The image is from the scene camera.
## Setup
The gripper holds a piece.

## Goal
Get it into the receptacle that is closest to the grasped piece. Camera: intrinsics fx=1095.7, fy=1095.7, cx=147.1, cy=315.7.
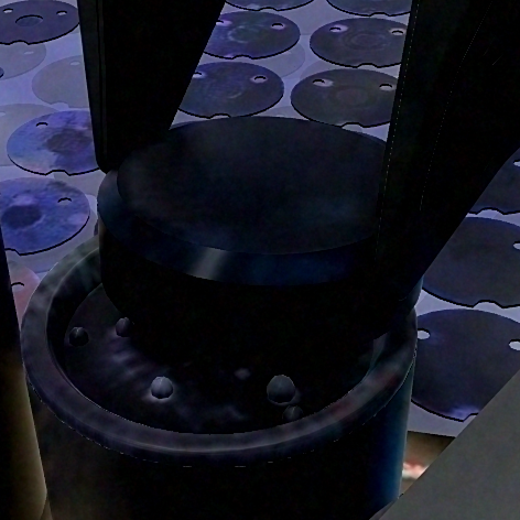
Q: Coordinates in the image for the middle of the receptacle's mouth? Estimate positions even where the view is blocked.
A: [215, 310]

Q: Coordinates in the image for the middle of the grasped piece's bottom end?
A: [259, 264]

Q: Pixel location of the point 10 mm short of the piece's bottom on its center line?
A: [261, 216]

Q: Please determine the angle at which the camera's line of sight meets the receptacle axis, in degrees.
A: 51

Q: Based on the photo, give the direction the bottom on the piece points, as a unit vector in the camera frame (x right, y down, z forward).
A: [0.01, 0.82, 0.57]

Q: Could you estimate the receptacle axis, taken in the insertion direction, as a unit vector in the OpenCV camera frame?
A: [0.07, 0.78, 0.63]

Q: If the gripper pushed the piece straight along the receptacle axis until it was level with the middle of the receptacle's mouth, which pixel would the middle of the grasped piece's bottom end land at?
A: [259, 288]

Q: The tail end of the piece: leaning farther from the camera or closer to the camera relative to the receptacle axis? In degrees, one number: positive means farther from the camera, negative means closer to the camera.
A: 5

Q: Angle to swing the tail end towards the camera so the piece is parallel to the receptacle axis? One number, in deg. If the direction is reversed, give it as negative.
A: 5

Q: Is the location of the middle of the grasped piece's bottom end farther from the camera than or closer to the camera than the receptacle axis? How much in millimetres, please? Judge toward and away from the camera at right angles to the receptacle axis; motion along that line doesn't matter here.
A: 6.2 mm farther

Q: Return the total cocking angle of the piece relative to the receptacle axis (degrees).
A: 5
